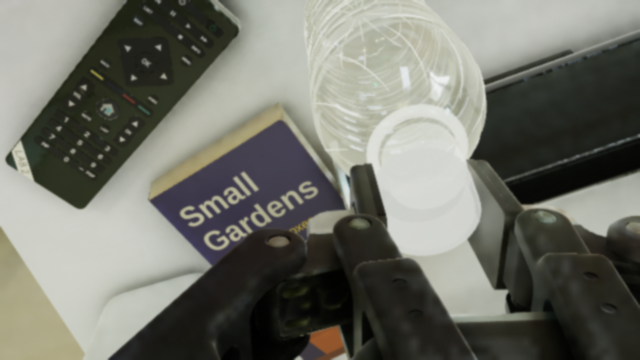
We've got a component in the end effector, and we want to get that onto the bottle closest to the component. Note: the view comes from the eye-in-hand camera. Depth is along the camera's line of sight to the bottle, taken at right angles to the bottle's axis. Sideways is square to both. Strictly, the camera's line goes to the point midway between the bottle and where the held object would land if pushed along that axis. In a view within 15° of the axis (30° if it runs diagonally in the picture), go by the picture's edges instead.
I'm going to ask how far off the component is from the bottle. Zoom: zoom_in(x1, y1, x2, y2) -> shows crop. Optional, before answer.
zoom_in(330, 90, 500, 260)
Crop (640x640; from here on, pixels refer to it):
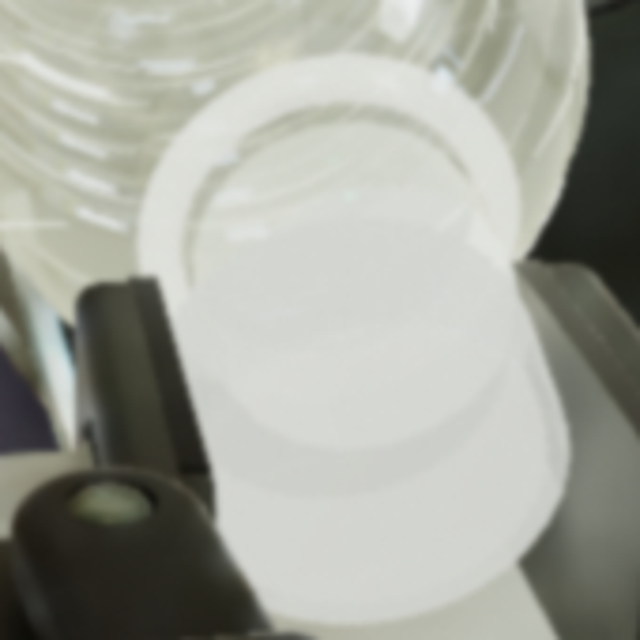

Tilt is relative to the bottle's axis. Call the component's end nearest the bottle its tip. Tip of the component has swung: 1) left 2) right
2

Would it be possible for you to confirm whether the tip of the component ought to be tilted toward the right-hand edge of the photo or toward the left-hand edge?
It ought to be tilted toward the left-hand edge.

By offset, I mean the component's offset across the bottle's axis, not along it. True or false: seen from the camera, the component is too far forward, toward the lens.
False

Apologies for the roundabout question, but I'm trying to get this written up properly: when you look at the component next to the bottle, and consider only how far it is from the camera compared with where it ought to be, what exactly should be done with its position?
Move it closer to the camera

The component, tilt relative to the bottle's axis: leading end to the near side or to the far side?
near side

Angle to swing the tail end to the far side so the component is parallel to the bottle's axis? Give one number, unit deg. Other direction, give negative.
-5

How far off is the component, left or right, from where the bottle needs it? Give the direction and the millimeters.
3.2 mm left

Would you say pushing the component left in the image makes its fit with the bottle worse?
Yes

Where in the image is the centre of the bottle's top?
(366, 321)

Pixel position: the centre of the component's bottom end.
(341, 372)

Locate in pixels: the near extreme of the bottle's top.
(315, 196)

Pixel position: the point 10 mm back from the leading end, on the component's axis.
(363, 457)

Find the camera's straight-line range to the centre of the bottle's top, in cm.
16.9 cm

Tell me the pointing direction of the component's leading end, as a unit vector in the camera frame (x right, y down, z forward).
[-0.02, -0.60, 0.80]

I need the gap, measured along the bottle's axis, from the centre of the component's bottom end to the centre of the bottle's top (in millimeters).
3.9 mm

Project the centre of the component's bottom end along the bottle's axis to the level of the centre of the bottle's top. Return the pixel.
(331, 346)

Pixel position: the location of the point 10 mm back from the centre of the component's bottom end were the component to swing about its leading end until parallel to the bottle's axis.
(369, 444)
